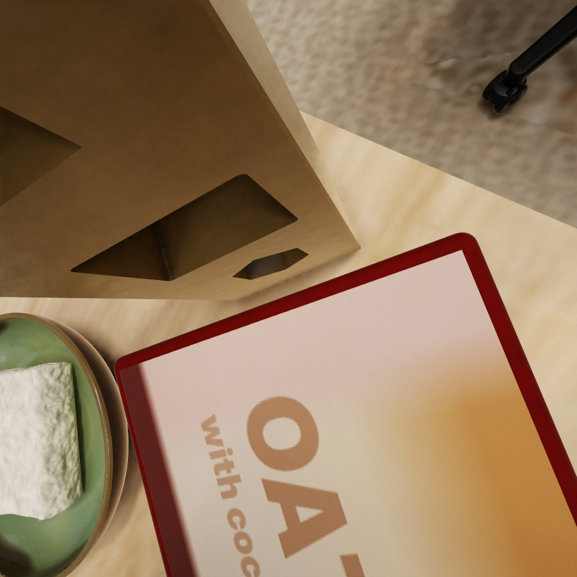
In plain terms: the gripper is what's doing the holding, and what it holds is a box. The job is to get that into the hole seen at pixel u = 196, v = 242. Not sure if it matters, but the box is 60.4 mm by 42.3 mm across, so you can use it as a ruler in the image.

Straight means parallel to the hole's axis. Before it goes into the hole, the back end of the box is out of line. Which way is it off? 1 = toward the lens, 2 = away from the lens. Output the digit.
2

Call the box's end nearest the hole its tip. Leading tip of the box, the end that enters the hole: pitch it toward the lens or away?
Away

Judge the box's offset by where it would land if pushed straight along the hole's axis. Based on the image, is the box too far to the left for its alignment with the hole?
No

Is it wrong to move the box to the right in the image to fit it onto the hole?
Yes

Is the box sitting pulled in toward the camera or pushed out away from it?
Pulled in toward the camera, 33 mm.
